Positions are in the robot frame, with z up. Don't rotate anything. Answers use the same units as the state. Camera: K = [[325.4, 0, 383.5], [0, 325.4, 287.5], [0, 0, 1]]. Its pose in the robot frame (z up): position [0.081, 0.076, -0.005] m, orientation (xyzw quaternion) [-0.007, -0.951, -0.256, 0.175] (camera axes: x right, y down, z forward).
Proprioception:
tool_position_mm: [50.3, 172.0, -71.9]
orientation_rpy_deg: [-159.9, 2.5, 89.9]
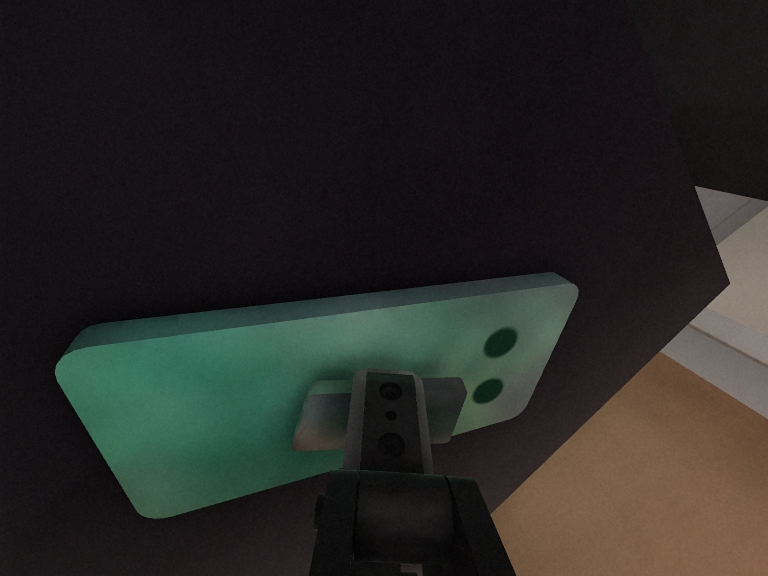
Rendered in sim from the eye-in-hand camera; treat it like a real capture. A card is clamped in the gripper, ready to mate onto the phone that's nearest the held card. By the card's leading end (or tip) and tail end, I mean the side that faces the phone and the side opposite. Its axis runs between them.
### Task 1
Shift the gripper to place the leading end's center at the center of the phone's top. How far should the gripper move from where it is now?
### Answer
[-4.1, 3.3, -8.0]
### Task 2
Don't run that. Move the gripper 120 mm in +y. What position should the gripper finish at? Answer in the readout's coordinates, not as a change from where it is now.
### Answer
[50.3, 292.0, -71.9]
